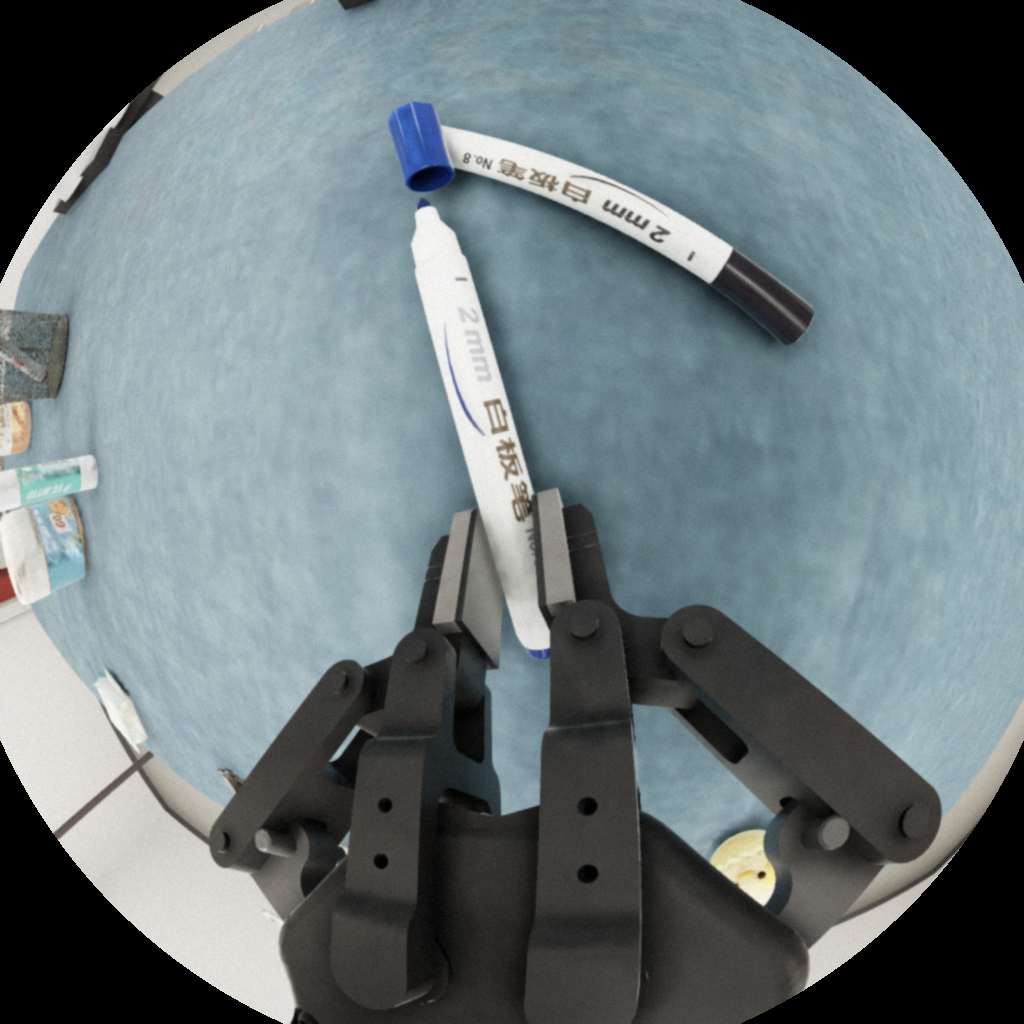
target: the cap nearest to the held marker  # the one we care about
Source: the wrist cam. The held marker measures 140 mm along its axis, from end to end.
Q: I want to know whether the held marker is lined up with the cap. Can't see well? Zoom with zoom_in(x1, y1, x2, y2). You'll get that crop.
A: zoom_in(340, 140, 500, 300)
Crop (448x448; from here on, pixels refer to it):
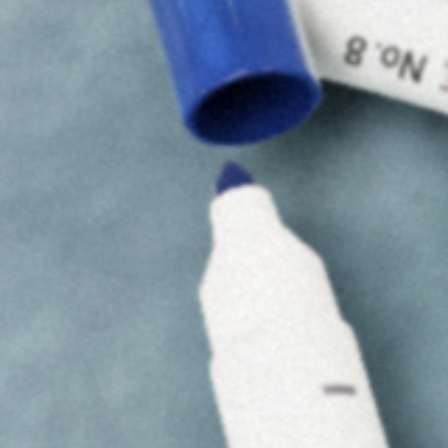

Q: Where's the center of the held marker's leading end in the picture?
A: (229, 165)

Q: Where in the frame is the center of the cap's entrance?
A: (253, 109)

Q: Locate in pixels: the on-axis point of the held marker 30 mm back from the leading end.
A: (290, 383)

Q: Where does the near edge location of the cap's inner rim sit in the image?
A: (245, 77)

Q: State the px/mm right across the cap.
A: 9.5

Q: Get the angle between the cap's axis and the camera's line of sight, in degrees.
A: 55°

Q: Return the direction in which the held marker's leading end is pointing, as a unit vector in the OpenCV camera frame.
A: [-0.27, -0.95, -0.16]

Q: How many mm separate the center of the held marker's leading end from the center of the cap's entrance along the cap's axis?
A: 5.3 mm

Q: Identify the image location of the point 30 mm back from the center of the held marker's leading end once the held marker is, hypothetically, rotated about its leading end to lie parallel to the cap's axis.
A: (293, 395)

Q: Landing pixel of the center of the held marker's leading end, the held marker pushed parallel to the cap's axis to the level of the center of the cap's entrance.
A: (219, 130)

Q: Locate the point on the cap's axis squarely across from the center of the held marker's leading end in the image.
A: (263, 144)

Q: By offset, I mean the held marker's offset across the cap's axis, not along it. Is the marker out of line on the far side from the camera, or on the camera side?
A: On the far side from the camera, 2.3 mm.

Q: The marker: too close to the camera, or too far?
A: Too far

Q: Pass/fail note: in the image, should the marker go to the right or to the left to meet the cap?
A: To the right

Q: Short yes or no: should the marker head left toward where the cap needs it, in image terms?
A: No

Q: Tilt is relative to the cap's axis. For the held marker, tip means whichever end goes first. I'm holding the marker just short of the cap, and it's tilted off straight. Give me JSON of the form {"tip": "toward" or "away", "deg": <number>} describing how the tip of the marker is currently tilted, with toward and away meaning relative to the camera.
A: {"tip": "away", "deg": 6}

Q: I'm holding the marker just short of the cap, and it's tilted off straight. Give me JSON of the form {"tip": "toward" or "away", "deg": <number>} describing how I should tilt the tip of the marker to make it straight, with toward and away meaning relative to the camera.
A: {"tip": "toward", "deg": 6}
